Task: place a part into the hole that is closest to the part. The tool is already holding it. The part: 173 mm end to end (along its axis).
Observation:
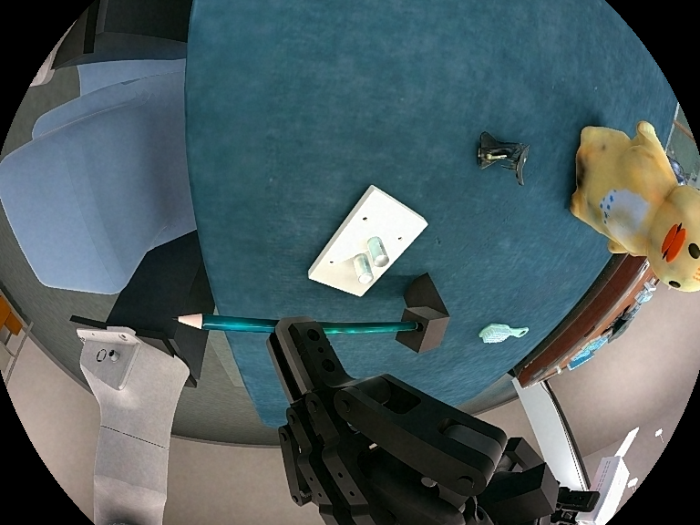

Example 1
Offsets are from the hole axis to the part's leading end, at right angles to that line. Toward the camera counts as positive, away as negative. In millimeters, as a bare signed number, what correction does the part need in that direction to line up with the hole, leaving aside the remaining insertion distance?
3

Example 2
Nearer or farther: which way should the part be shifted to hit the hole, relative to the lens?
Nearer

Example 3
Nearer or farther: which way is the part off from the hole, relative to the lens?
Farther

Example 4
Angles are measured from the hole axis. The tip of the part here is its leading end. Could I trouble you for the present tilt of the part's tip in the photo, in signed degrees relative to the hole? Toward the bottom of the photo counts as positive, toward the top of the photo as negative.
+4°

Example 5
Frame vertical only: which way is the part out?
Toward the top

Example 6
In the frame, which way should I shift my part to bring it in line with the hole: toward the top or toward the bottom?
bottom
